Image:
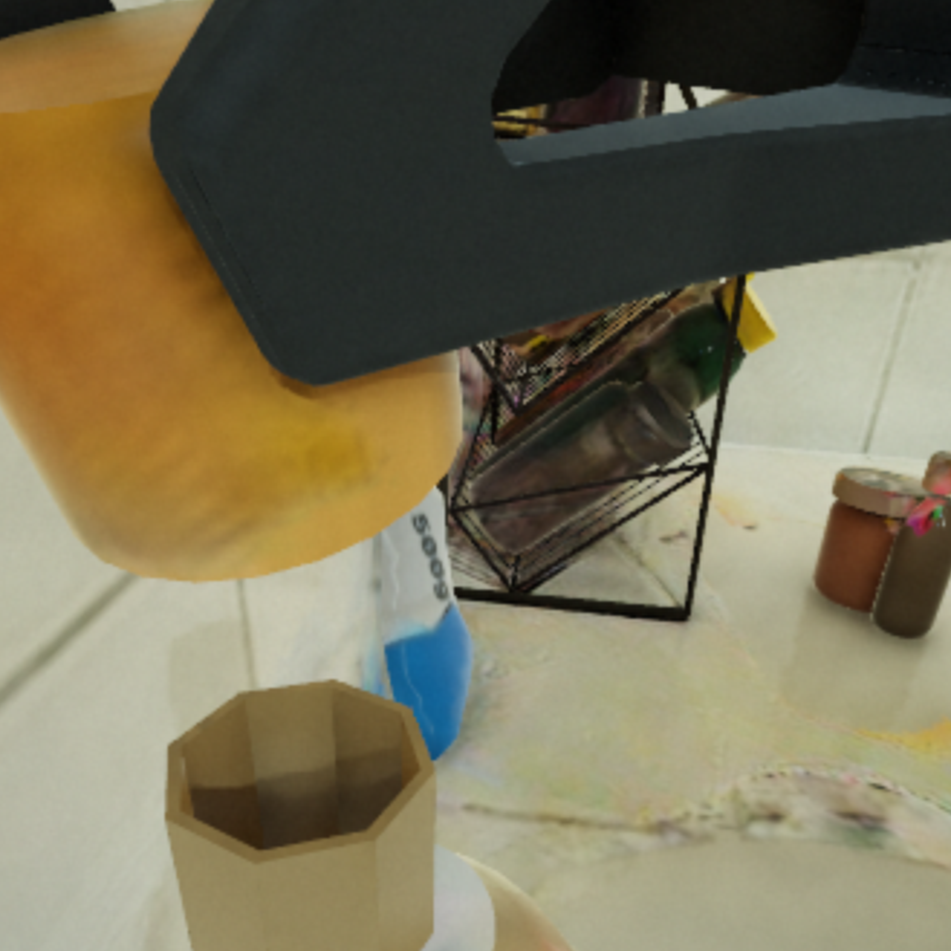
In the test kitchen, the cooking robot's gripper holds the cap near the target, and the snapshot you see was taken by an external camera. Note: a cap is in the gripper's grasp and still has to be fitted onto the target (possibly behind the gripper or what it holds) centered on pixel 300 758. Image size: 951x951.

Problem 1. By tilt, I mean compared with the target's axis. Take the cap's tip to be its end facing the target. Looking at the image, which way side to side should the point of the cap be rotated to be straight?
Left
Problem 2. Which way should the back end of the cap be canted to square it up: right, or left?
It should be canted right.
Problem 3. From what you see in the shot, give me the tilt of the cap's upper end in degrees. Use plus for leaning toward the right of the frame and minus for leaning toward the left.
-11°
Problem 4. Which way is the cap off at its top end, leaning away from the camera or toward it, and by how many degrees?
Toward the camera, 13°
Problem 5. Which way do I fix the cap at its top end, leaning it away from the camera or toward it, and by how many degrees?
Away from the camera, 13°
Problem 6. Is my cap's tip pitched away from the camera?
Yes.
